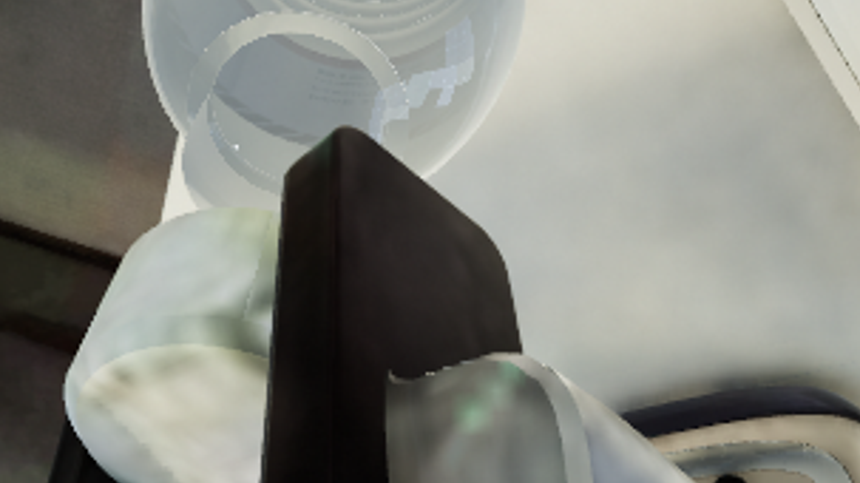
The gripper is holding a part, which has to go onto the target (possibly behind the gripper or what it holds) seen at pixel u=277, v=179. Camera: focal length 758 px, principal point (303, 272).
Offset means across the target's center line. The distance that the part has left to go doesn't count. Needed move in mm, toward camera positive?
-2.7 mm
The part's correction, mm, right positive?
-2.2 mm
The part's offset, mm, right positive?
2.2 mm
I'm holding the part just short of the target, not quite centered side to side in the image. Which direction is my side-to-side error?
Rightward.
